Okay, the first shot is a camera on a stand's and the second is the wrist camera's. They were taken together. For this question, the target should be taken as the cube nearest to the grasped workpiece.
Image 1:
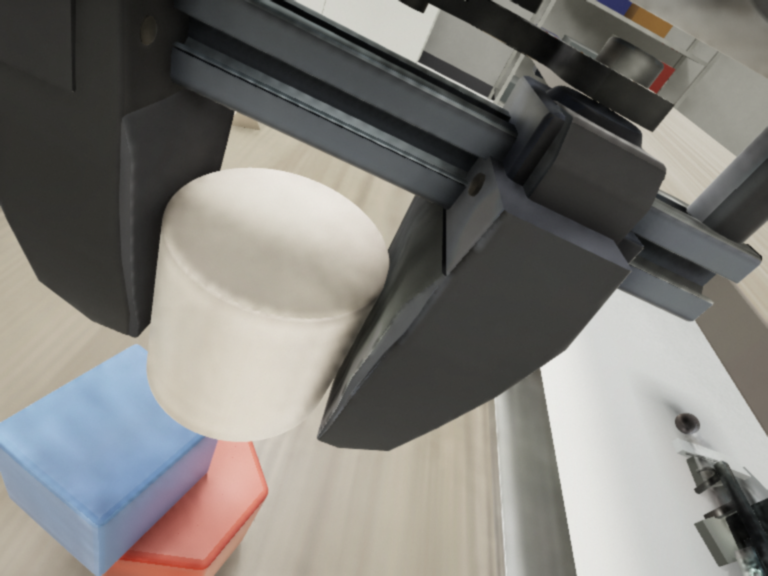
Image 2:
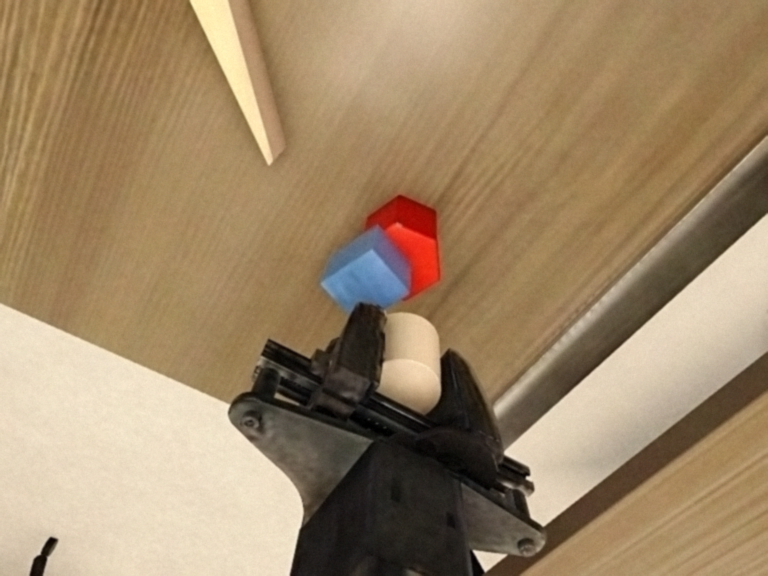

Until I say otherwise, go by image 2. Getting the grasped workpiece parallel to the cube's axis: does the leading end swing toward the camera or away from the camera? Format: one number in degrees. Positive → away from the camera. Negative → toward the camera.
1
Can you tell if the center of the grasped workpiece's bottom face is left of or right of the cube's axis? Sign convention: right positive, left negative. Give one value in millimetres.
18.7
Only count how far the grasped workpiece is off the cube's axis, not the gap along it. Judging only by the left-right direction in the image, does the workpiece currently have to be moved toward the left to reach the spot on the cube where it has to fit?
Yes
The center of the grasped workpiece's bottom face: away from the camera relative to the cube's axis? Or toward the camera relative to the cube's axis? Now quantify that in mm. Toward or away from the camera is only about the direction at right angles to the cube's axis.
away, 5.6 mm
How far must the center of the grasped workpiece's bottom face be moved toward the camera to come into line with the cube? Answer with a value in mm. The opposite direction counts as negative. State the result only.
5.6
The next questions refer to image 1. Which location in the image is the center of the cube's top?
(119, 420)
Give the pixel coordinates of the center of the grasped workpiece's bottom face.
(244, 361)
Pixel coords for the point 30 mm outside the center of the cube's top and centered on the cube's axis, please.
(122, 324)
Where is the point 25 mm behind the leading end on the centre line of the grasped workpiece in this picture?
(279, 254)
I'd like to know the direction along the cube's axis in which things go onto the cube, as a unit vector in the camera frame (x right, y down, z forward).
[-0.38, 0.69, 0.61]
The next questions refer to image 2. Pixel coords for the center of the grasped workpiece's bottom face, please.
(402, 342)
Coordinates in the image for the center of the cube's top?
(364, 289)
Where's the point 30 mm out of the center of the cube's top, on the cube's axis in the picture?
(356, 326)
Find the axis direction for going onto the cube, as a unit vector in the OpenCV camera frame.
[0.07, -0.49, 0.87]
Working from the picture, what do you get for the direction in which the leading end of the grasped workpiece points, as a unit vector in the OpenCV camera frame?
[0.07, -0.51, 0.86]
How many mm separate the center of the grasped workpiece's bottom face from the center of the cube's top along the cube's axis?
28.5 mm
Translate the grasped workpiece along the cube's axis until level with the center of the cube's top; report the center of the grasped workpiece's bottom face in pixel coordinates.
(404, 305)
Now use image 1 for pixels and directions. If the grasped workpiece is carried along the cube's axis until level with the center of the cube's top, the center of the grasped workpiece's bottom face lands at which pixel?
(219, 440)
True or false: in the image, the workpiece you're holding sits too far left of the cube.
False
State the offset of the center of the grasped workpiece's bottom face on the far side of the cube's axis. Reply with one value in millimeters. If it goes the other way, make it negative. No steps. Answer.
-3.7
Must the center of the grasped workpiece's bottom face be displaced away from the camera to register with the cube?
yes
